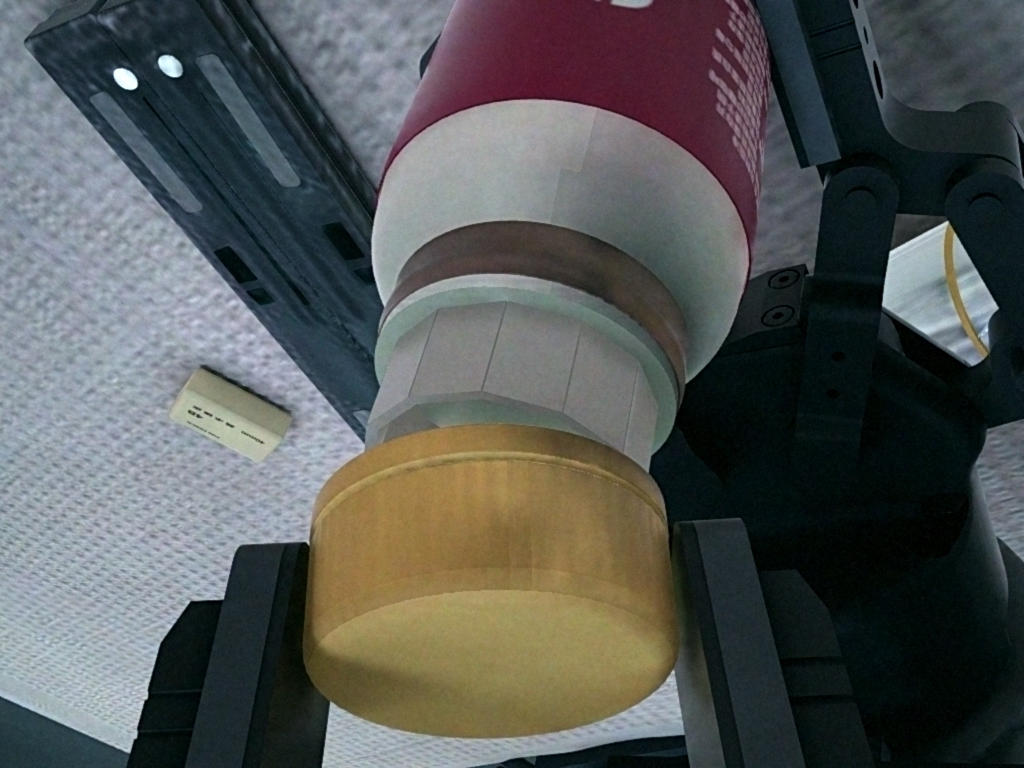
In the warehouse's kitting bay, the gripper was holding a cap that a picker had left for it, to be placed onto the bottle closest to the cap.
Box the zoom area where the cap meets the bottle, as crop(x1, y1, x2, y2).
crop(230, 258, 740, 768)
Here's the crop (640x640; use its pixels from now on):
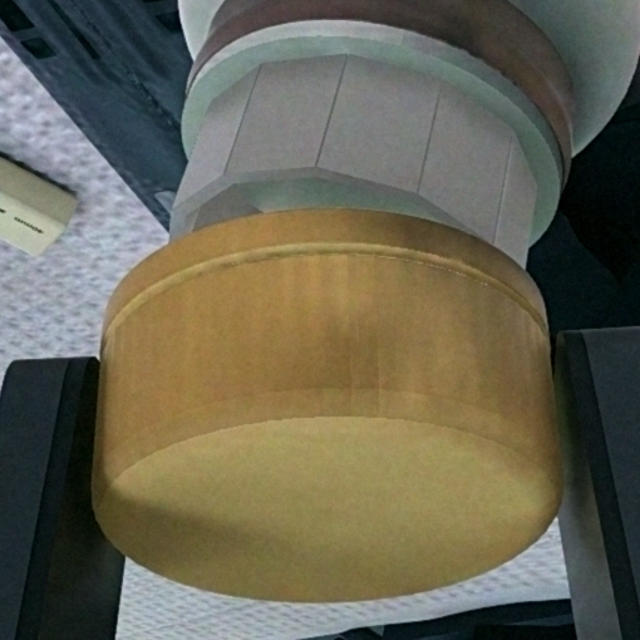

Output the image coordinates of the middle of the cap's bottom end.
[325, 334]

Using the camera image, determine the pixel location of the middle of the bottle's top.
[338, 280]

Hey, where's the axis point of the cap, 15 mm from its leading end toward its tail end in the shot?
[328, 490]

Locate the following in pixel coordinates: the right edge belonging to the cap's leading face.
[538, 344]

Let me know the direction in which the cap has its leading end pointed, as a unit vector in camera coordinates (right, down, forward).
[-0.03, -0.79, 0.61]

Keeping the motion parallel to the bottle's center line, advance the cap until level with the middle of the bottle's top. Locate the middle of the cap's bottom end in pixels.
[340, 276]

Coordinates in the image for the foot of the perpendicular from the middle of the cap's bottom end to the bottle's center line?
[323, 338]

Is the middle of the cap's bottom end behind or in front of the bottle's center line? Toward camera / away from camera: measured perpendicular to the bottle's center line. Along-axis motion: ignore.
In front

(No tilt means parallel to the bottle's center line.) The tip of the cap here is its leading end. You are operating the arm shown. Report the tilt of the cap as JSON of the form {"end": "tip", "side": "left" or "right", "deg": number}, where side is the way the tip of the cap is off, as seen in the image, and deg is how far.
{"end": "tip", "side": "left", "deg": 14}
